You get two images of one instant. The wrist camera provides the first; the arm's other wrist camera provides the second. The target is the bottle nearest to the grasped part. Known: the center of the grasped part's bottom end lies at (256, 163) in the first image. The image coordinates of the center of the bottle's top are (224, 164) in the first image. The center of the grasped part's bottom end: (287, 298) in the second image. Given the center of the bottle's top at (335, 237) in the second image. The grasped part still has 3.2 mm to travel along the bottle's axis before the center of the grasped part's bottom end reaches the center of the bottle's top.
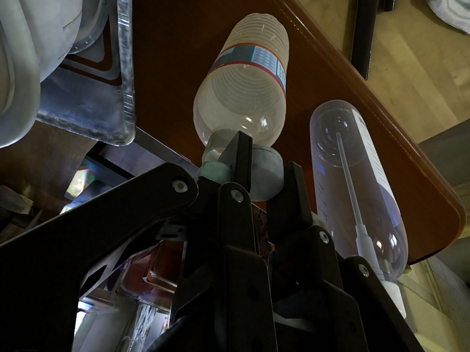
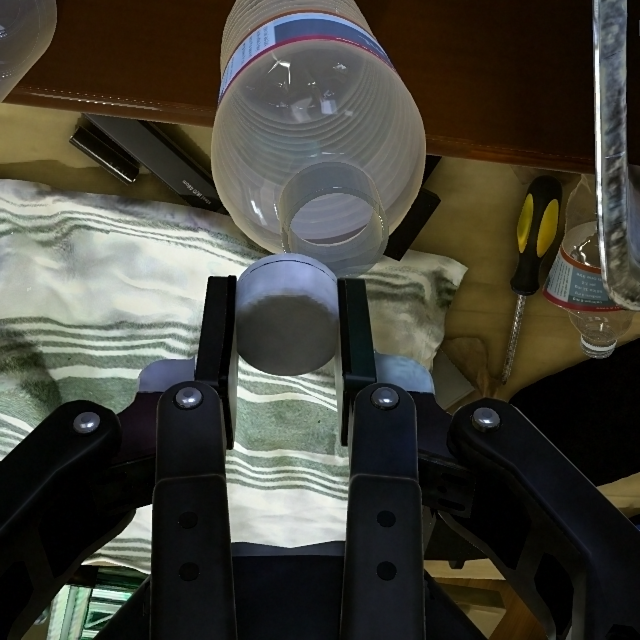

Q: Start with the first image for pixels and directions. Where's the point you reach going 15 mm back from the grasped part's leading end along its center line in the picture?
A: (255, 185)
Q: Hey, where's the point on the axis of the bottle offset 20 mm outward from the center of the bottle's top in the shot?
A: (216, 192)
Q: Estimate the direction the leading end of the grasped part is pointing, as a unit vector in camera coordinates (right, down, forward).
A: [0.09, -0.72, 0.69]
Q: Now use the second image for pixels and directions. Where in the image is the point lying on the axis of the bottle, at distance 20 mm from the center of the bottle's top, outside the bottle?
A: (344, 279)
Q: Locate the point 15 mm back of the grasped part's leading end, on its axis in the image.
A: (286, 334)
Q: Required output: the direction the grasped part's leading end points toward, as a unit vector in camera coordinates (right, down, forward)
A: [-0.02, -0.58, 0.81]
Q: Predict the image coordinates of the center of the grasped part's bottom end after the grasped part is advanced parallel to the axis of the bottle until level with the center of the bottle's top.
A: (287, 291)
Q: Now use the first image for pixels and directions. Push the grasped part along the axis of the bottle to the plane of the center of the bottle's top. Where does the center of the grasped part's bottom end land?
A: (257, 159)
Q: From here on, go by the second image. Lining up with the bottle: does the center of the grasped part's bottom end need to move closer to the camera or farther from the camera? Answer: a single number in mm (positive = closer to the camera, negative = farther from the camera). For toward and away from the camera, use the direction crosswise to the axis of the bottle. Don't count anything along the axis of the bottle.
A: 13.0
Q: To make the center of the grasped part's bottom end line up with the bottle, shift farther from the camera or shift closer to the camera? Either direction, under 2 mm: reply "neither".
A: Closer
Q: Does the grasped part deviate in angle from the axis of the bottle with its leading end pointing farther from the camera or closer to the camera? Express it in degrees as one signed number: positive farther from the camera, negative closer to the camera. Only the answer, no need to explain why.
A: -2
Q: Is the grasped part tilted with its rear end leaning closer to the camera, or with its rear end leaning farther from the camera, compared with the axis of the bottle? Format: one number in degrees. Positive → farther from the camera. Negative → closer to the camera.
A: 2
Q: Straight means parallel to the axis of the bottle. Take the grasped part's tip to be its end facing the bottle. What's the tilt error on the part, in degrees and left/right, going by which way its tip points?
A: 4° right
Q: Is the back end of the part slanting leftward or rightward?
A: It slants leftward.
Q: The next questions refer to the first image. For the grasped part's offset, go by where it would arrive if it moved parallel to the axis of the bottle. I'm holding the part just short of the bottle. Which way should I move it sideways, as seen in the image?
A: Left.
